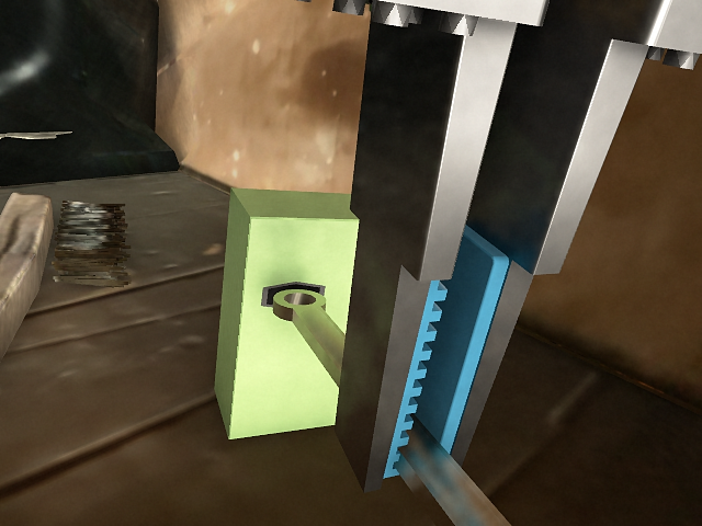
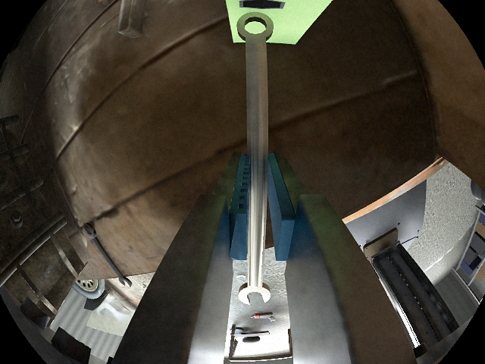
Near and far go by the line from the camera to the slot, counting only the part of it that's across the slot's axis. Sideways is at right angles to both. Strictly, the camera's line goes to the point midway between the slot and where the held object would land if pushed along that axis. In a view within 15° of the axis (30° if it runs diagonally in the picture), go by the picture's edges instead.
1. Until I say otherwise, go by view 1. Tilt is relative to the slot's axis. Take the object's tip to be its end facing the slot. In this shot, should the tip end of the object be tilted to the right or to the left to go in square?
It should be tilted to the right.

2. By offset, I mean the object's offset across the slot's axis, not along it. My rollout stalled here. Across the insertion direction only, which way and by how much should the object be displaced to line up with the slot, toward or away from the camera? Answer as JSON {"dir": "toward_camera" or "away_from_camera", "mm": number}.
{"dir": "away_from_camera", "mm": 7.0}

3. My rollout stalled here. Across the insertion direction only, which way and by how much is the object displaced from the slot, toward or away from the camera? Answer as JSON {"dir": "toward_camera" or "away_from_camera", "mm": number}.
{"dir": "toward_camera", "mm": 7.0}

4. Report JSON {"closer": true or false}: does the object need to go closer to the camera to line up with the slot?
{"closer": false}

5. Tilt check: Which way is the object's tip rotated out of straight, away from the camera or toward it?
The tip is rotated 5° away from the camera.
